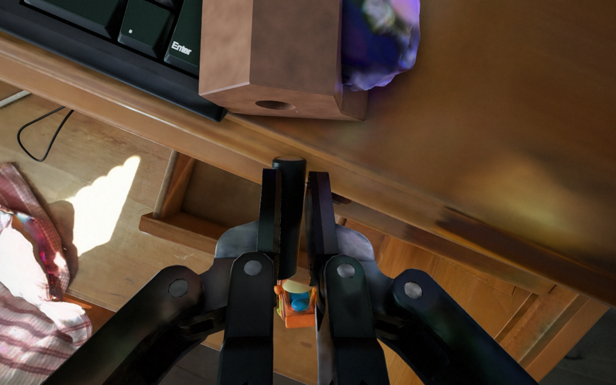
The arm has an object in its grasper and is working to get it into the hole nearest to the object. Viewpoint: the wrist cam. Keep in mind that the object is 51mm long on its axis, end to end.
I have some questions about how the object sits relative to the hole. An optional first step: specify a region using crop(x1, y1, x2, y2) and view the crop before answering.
crop(120, 70, 420, 370)
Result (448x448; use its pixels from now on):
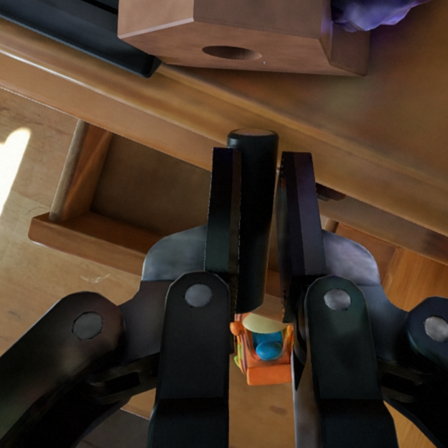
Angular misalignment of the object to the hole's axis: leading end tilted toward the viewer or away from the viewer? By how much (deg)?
toward, 14 degrees
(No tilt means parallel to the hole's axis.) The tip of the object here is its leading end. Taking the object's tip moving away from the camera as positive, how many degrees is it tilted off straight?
-14°
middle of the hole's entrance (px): (232, 53)
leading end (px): (253, 131)
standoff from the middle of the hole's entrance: 19.2 mm
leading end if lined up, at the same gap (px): (228, 129)
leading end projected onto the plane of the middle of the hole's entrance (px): (257, 56)
